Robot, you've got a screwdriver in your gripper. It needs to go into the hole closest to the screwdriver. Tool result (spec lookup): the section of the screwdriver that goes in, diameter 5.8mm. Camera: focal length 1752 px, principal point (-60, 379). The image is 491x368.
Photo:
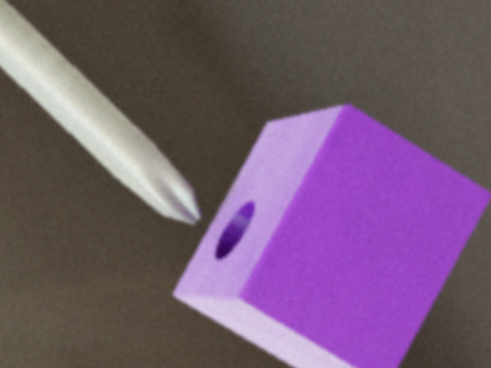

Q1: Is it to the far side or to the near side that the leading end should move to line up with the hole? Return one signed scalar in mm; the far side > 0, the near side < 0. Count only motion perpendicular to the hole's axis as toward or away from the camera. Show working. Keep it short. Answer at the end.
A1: Leading end at (196, 220), hole at (234, 230)
Gap along the axis ≈ 2.2 mm
Pushed straight in, it lands at (211, 229)
Its miss has a component of 20.1 px to the far side
Scale that way ≈ 2.35 px/mm
Offset = 20.1 / 2.35 = 8.6 mm
Answer: -8.6
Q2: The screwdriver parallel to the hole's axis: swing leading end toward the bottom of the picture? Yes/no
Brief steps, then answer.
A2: Leading end at (196, 220)
20 mm back along its center line: (76, 104)
If it were straight, that would be at (55, 135)
The difference has a component of 37.1 px toward the top of the picture
At about 8.63 px/mm, that's 37.1 / 8.63 = 4.3 mm
Its rear end leans asin(4.3 / 20) = 12° that way, so its leading end points toward the bottom of the picture
Answer: no
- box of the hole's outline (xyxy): [215, 200, 255, 260]
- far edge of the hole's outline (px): (226, 225)
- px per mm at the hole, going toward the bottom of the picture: 8.8
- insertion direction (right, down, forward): [0.86, 0.48, 0.18]
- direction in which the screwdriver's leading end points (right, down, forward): [0.73, 0.66, 0.17]
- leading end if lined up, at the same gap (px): (218, 220)
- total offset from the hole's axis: 8.6 mm
